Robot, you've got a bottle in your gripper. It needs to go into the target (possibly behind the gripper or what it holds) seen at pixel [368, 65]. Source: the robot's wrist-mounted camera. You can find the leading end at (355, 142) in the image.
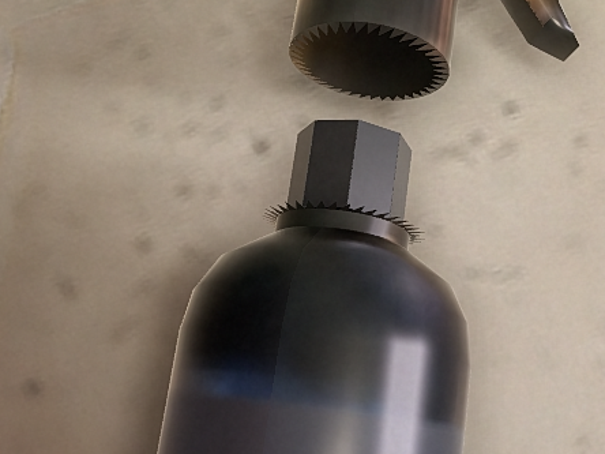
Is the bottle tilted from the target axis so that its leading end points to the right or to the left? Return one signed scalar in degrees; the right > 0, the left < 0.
-1
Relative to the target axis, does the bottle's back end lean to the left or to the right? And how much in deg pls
Right, 1°
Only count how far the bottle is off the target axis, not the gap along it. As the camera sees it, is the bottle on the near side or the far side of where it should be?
the far side
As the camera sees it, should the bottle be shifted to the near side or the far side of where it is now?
the near side
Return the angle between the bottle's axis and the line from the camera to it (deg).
69°
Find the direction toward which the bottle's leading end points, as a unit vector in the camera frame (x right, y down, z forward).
[0.12, -0.97, 0.21]
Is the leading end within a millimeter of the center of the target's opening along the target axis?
No
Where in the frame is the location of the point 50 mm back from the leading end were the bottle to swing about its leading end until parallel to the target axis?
(313, 420)
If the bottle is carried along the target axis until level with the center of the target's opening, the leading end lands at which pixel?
(366, 69)
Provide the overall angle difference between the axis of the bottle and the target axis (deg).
1°
